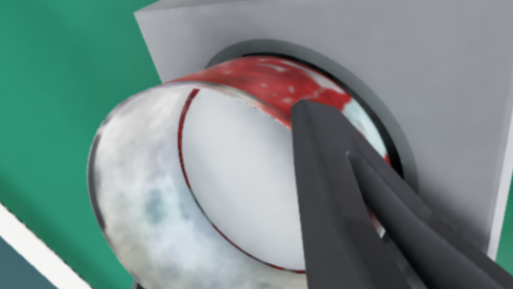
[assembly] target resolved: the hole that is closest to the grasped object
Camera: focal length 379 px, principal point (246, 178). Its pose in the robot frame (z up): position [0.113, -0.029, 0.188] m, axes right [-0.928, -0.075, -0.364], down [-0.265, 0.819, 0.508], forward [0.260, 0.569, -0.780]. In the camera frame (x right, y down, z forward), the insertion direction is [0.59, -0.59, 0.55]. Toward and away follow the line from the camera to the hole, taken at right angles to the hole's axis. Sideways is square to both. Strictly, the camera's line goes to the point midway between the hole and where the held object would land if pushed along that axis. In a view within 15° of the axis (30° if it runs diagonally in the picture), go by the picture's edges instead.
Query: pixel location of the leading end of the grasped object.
(271, 175)
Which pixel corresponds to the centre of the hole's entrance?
(289, 159)
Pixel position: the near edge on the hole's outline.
(355, 89)
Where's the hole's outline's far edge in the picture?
(249, 201)
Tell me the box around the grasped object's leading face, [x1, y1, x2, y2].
[179, 55, 394, 272]
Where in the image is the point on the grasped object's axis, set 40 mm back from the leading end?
(203, 234)
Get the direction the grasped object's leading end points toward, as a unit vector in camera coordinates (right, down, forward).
[0.52, -0.42, 0.74]
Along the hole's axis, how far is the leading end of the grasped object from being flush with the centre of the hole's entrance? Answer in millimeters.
12.3 mm
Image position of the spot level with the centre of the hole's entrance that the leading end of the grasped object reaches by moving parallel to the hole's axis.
(289, 155)
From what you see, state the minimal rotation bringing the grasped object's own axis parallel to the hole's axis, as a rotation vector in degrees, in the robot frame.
[-15, 4, 3]
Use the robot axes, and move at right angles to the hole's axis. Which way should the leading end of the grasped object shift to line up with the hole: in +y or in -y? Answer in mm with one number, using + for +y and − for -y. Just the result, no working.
1.7
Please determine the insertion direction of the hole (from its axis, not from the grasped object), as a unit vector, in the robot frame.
[-0.25, -0.22, -0.94]
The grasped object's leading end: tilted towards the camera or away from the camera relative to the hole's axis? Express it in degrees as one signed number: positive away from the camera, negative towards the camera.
15
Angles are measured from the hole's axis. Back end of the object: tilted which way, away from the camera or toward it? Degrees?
Toward the camera, 15°
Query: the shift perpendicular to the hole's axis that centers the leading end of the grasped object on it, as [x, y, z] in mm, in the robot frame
[-0.3, 1.7, -0.3]
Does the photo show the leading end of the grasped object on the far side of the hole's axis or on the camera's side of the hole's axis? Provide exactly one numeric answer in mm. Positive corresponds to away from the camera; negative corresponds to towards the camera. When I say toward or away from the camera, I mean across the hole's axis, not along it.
-1.4
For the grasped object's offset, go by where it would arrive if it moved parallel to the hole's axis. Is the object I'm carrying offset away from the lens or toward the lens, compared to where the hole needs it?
It's offset toward the lens.
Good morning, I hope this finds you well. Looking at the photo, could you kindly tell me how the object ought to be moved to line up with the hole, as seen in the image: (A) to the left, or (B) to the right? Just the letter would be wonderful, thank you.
B
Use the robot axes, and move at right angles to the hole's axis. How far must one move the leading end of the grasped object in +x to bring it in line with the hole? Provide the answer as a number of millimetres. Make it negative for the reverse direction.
-0.3
